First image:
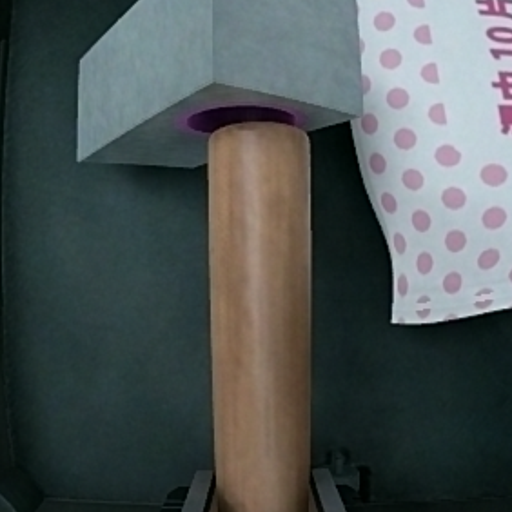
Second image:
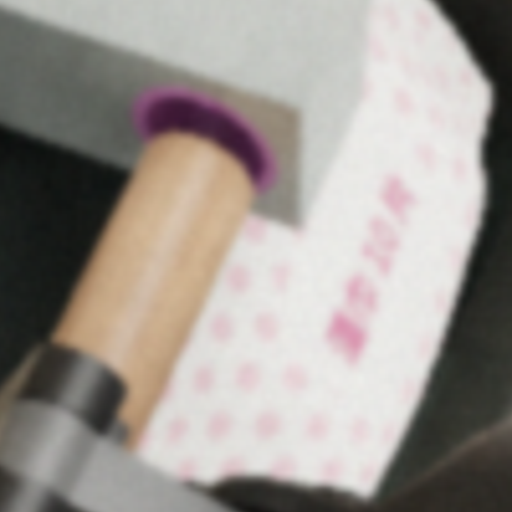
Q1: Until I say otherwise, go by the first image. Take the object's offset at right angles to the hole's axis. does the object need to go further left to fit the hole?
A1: yes
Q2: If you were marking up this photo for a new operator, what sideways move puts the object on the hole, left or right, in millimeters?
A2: Left, 4 mm
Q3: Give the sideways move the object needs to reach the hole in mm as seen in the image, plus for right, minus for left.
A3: -4 mm
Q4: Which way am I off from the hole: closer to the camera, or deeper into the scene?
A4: Deeper into the scene.
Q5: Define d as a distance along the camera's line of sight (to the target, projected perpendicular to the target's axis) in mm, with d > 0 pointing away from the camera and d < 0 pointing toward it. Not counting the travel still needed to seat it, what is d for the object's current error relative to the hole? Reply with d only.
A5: 3
